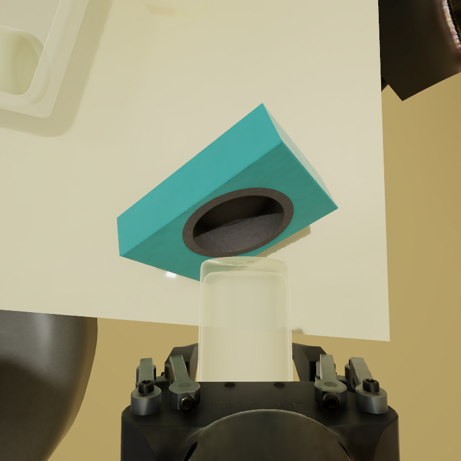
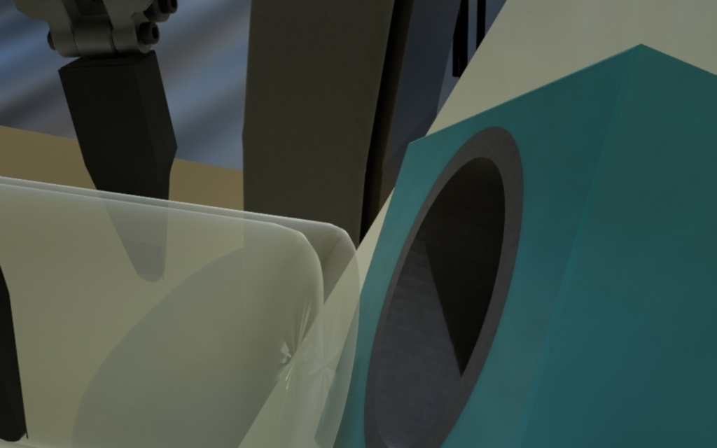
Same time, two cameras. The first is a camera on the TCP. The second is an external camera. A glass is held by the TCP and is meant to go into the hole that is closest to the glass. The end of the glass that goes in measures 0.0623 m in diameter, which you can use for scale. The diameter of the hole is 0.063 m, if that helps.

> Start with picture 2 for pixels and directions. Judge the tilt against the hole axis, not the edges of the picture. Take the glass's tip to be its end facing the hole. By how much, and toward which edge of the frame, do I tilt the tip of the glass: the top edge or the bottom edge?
8° toward the bottom edge
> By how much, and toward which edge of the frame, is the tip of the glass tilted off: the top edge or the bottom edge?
8° toward the top edge
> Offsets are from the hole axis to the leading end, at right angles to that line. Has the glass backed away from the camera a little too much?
Yes
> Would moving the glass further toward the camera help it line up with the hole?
Yes
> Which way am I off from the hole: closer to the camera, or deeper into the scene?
Deeper into the scene.
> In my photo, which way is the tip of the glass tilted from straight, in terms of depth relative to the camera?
Toward the camera
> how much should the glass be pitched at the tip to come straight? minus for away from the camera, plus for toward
-25°
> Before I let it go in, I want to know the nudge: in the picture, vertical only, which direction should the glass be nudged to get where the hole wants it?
Up
